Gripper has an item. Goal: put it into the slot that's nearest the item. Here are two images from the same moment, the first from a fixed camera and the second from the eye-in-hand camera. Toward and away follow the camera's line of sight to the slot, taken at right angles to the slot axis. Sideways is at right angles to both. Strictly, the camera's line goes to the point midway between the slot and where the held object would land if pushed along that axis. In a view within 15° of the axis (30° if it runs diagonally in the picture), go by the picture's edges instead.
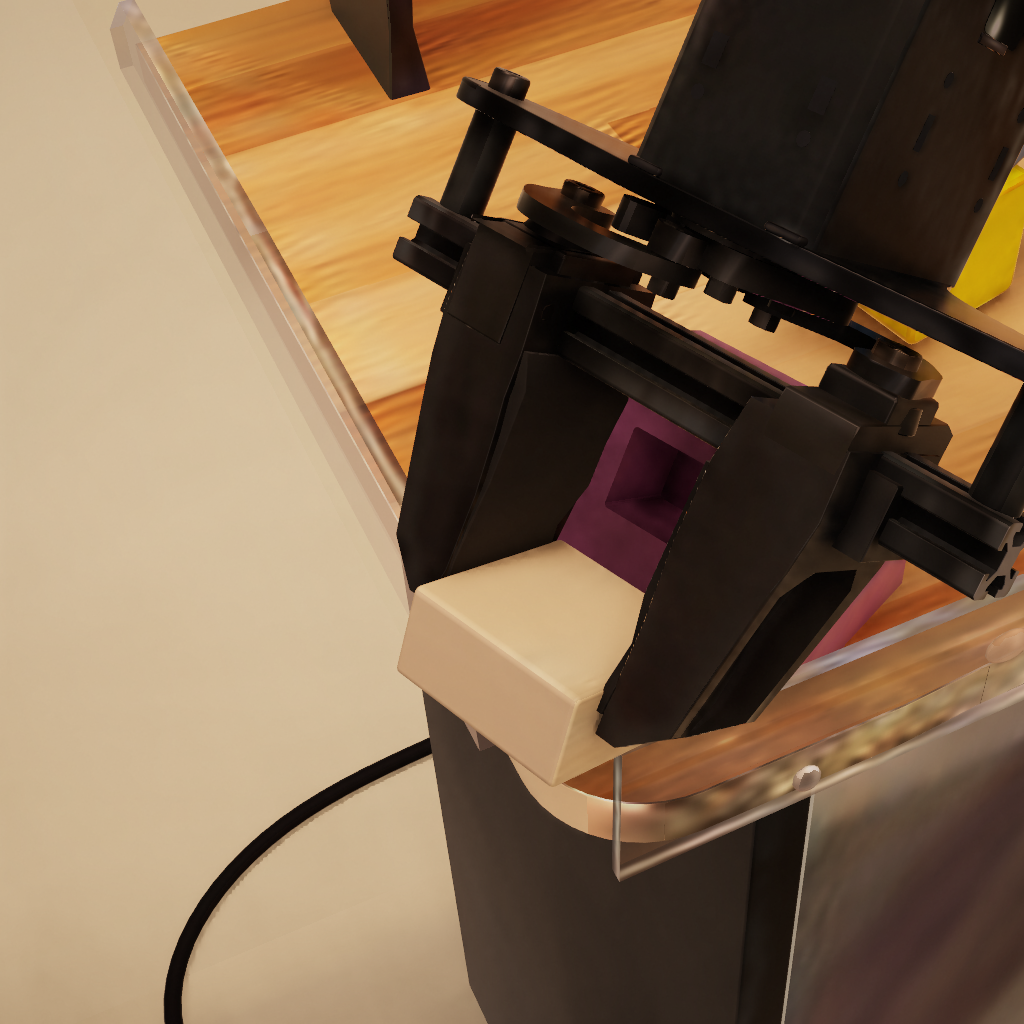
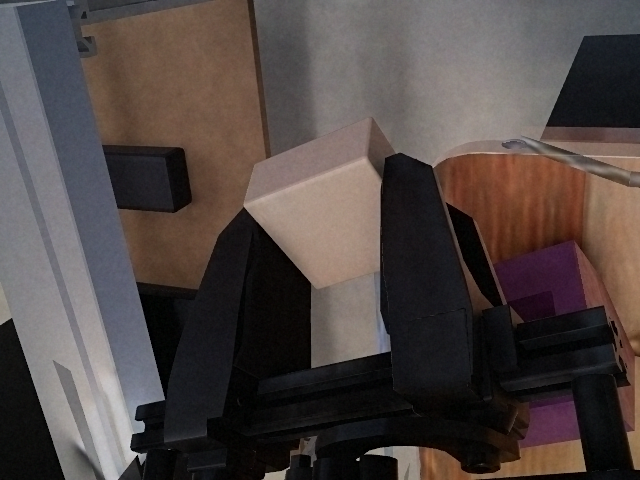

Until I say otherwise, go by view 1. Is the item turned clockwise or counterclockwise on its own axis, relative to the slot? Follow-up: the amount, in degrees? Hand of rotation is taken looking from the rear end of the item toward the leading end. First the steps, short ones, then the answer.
Across its leading end, its midline runs from (550, 577) to (706, 681)
Matched to the slot, that would run from (551, 576) to (705, 682)
So it's rolled about 1° counterclockwise
Answer: 1° counterclockwise

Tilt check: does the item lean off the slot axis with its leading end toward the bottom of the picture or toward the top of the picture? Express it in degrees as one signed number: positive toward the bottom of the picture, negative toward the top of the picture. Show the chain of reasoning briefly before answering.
Leading end at (625, 627)
30 mm back along its center line: (483, 682)
If it were straight, that would be at (503, 661)
The difference has a component of 17.6 px toward the bottom of the picture
At about 7.69 px/mm, that's 17.6 / 7.69 = 2.3 mm
Its rear end leans asin(2.3 / 30) = 4° that way, so its leading end points toward the top of the picture
Answer: -4

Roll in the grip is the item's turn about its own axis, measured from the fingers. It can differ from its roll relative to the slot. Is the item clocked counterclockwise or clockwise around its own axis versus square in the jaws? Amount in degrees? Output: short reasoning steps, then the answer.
Across its leading end, its midline runs from (550, 577) to (706, 681)
Square in the fingers, that would run from (551, 576) to (705, 682)
So it's rolled about 1° counterclockwise
Answer: 1° counterclockwise

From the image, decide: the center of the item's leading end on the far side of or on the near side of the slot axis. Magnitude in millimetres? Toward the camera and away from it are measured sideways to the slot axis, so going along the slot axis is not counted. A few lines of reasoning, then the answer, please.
View 1: leading end at (625, 627), slot at (692, 508)
View 2: leading end at (375, 252), slot at (495, 332)
Let g be the gap along the axis, d the offset away from view 1's camera, and s the offset downward in view 1
s ≈ 15.5 mm
In view 1 it looks 12.4 mm out along the axis: 0.5 g + 0.86 d - 0.05 s = 12.4
In view 2 it looks 6.0 mm across the axis (down is positive): -1.0 d + 0.08 s = 6.0
Solving: g = 34.5 mm, d = -4.8 mm
Answer: 4.8 mm to the near side

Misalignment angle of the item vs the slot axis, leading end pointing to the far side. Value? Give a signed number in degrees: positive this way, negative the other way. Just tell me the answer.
-8

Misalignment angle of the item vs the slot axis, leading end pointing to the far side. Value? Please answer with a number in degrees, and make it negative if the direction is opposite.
-8
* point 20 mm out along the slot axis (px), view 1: (626, 520)
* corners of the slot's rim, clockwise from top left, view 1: (635, 425), (787, 511), (751, 594), (603, 505)
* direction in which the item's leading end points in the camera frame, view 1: [0.67, -0.19, 0.72]
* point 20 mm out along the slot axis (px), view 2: (458, 296)
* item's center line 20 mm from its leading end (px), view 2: (331, 195)
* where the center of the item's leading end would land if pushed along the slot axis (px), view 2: (444, 314)
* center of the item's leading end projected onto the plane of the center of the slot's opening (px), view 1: (739, 596)
